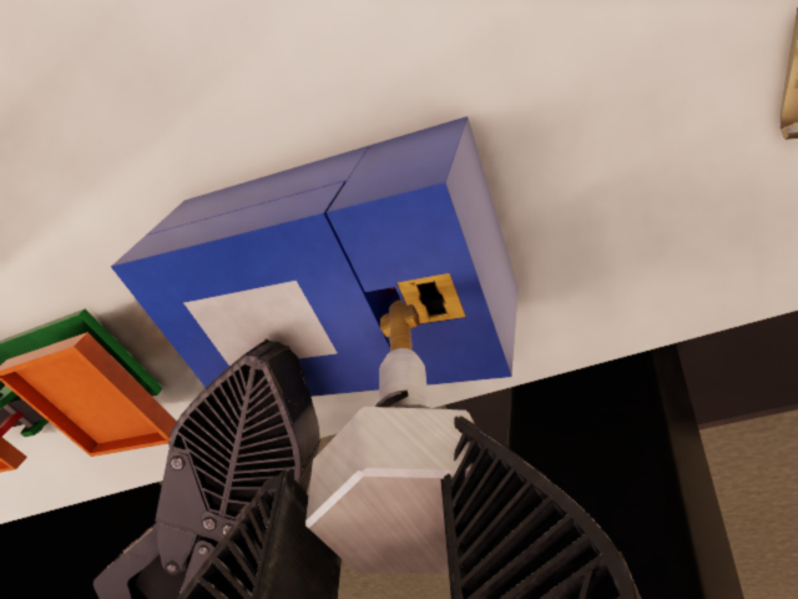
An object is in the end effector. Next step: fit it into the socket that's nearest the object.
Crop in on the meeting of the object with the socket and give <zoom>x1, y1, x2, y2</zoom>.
<zoom>290, 210, 490, 410</zoom>
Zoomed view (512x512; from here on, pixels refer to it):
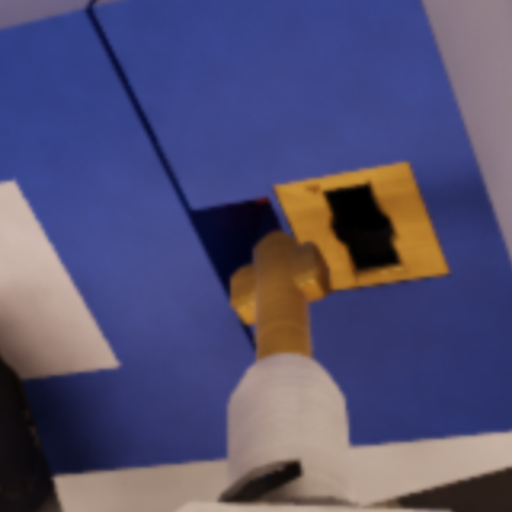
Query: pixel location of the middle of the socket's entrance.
[361, 230]
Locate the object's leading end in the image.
[278, 239]
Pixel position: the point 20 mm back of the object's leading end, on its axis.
[283, 351]
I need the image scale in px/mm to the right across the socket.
8.0
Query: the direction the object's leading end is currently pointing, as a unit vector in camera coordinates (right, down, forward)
[-0.03, -0.60, 0.80]
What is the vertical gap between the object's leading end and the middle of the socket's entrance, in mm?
9.7 mm
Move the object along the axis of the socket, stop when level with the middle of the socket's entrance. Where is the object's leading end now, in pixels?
[295, 191]
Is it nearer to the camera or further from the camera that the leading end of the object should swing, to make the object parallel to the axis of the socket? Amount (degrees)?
Nearer, 5°
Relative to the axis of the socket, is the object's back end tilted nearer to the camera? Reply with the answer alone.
Yes
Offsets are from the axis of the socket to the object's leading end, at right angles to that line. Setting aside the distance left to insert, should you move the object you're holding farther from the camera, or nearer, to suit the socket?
Farther
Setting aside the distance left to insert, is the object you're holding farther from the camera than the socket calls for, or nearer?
Nearer
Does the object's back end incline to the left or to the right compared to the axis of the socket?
Right
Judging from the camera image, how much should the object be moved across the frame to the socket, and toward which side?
9.5 mm toward the right
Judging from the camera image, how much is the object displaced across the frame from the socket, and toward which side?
9.5 mm toward the left
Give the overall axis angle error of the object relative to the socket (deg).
14°
